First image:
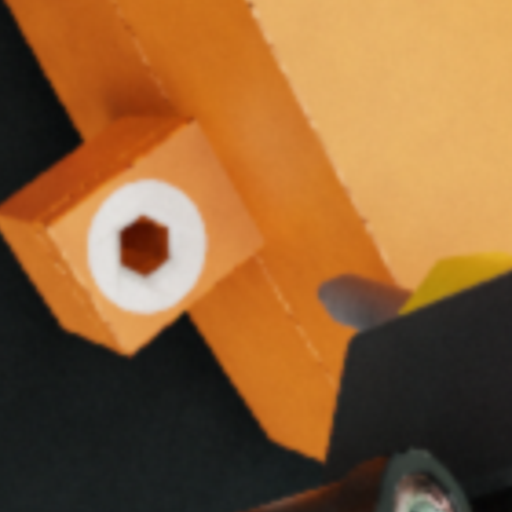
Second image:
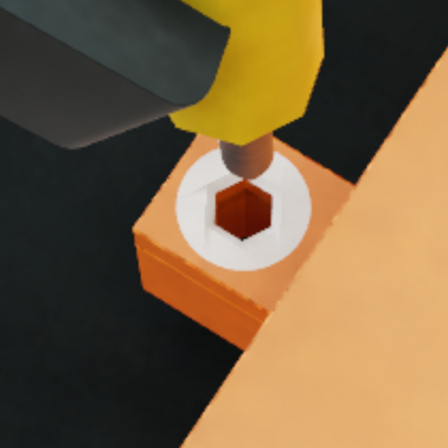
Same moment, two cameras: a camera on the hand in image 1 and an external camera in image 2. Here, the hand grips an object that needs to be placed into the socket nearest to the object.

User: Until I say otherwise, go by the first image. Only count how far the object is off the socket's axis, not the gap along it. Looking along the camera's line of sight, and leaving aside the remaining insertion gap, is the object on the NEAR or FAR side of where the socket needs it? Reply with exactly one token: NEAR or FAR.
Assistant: FAR
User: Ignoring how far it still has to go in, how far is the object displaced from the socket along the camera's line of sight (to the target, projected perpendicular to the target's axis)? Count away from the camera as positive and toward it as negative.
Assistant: +6.6 mm
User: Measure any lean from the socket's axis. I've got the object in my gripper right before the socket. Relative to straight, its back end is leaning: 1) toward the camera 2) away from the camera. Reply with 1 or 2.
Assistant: 1
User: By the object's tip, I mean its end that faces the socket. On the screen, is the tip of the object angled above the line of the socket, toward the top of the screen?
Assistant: Yes
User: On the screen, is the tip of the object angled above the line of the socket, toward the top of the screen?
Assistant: Yes
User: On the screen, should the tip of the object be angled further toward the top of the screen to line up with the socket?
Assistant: No
